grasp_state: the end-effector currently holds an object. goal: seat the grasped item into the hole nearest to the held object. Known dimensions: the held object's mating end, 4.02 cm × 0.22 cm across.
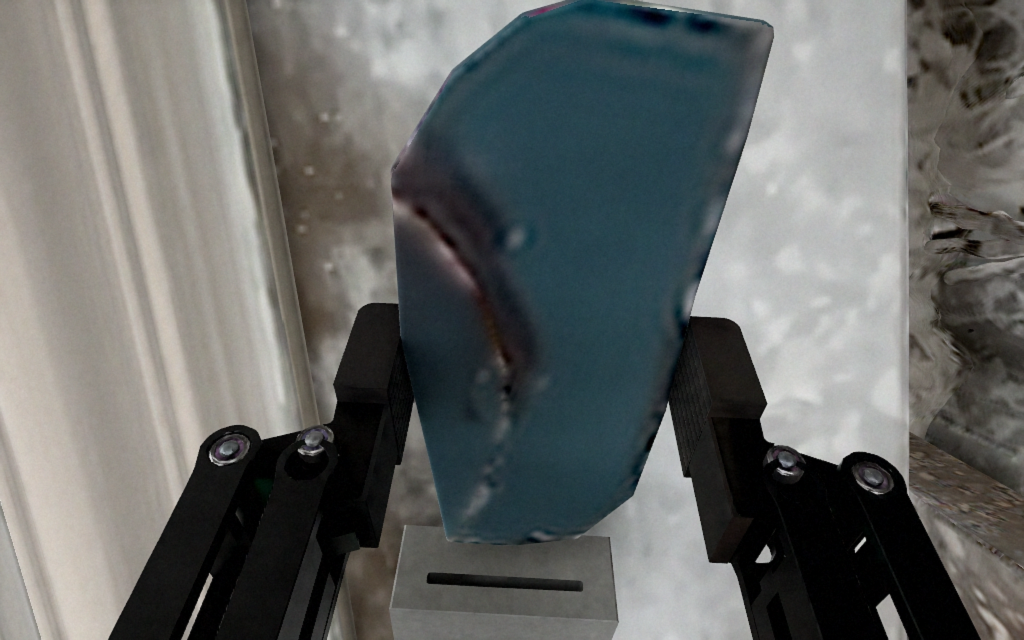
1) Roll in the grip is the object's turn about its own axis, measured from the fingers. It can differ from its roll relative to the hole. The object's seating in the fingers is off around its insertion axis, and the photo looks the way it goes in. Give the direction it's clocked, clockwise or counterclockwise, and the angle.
counterclockwise, 7°
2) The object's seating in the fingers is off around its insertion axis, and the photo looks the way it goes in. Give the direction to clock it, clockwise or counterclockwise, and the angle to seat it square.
clockwise, 7°
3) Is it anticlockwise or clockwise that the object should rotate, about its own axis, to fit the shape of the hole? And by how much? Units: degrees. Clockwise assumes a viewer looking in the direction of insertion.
7° clockwise
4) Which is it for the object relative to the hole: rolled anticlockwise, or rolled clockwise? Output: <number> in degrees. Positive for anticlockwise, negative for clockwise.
7
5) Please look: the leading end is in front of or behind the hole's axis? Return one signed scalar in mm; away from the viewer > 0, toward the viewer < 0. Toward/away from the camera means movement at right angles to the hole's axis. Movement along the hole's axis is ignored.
-4.4
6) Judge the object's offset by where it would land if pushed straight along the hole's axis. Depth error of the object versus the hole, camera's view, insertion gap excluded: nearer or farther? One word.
nearer
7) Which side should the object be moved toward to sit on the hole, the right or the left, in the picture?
left
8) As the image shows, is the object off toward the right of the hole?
Yes
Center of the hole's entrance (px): [505, 582]
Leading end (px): [529, 541]
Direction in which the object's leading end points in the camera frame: [-0.06, 0.76, 0.65]
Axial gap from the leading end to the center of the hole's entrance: 29.7 mm
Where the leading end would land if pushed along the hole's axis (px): [520, 601]
